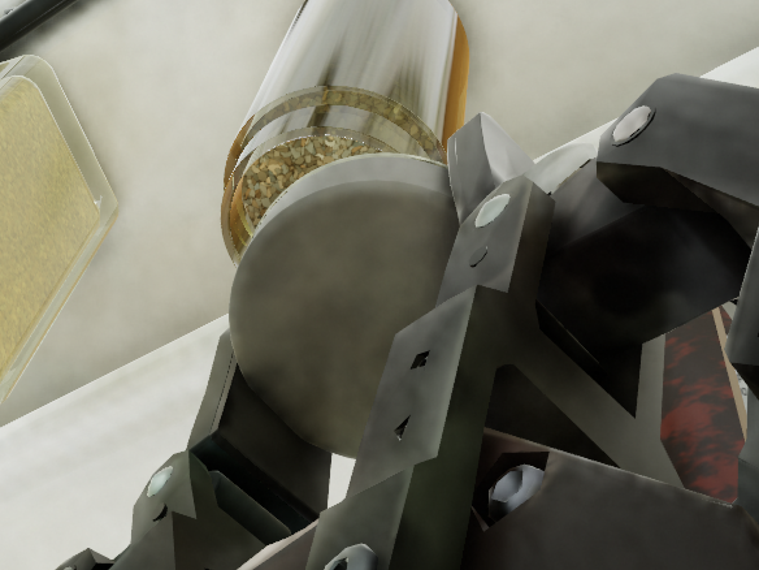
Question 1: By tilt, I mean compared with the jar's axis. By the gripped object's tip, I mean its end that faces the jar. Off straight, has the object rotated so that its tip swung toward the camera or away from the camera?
Away from the camera
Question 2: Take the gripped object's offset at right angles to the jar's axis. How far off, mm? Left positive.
-11.8 mm
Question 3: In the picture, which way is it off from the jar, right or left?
right
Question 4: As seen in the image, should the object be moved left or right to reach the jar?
Left
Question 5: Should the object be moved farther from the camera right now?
Yes
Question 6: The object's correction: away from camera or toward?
Away from the camera.
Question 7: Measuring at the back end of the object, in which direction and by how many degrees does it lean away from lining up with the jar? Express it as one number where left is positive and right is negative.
+2°
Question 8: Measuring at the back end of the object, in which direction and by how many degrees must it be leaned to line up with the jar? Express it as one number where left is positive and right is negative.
-2°
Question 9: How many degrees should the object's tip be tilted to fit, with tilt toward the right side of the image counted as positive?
-2°
